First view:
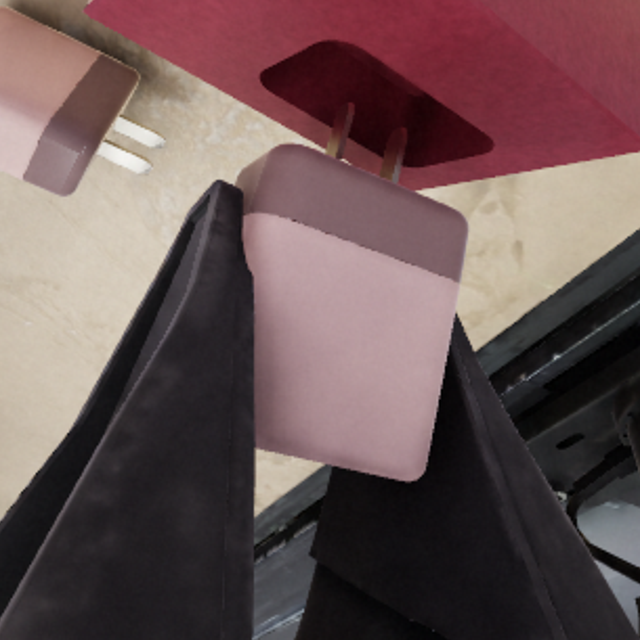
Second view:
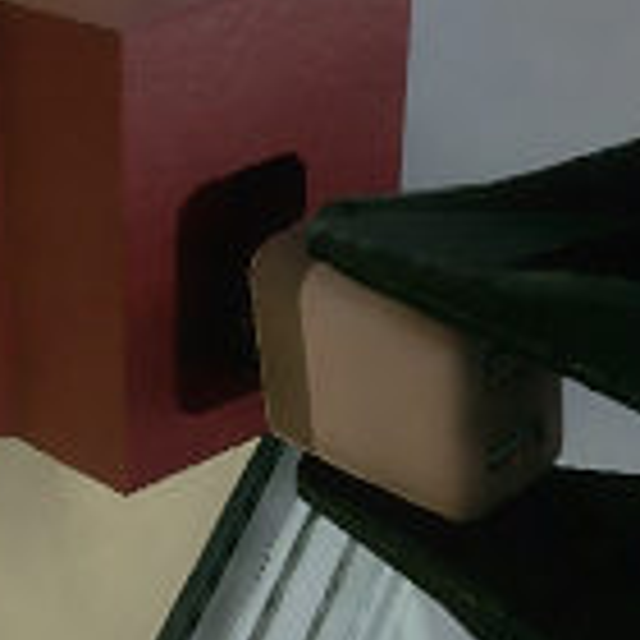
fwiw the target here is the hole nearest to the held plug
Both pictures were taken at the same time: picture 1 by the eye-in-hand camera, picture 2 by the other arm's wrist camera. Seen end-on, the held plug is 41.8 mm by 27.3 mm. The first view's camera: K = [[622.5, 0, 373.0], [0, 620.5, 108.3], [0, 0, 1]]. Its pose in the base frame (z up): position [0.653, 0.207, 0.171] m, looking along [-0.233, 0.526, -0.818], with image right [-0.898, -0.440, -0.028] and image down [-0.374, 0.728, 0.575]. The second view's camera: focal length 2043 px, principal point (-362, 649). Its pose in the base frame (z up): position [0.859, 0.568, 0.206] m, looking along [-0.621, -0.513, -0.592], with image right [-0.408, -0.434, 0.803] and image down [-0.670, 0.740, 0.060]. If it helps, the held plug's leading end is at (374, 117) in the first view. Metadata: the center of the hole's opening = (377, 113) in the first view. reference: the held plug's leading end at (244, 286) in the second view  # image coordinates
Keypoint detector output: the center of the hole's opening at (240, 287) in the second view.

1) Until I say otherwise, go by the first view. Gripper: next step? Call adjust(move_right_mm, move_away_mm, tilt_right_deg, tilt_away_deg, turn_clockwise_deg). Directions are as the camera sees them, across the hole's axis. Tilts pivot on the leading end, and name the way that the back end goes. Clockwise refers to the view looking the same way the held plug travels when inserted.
adjust(0.4, 0.2, -1, -1, 11)
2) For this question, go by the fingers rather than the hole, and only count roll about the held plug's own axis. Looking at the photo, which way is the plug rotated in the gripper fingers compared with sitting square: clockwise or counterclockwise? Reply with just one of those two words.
counterclockwise
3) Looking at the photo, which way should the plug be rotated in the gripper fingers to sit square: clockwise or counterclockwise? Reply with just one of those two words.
clockwise
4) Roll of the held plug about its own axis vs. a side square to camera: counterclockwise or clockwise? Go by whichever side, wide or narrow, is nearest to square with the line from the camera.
Clockwise
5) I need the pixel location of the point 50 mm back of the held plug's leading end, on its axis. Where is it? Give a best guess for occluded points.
(308, 374)
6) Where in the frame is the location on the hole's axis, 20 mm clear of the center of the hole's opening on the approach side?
(352, 203)
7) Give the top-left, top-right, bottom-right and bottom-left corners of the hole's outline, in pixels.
(247, 78), (337, 31), (507, 149), (404, 171)
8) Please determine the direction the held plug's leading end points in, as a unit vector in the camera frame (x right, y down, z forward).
[0.22, -0.87, 0.44]
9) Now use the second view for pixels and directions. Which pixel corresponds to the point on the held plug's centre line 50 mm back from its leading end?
(457, 378)
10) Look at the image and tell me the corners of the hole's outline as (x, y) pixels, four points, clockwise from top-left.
(175, 194), (307, 143), (299, 371), (175, 426)
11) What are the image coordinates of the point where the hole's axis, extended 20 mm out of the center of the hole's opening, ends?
(320, 318)
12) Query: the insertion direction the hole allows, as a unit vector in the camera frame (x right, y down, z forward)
[-0.49, -0.41, 0.77]
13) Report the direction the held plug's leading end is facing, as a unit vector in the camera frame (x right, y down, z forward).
[-0.49, -0.44, 0.76]
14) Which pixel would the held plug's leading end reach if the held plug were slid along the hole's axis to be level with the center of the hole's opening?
(240, 285)
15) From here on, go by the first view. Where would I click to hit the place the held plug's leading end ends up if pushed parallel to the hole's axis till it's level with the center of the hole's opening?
(375, 112)
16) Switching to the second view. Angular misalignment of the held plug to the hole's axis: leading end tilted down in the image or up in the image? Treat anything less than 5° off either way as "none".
none
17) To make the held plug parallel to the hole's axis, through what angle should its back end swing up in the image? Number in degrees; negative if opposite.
1
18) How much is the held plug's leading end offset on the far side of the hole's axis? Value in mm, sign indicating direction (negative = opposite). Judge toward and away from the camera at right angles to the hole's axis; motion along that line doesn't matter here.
-0.3
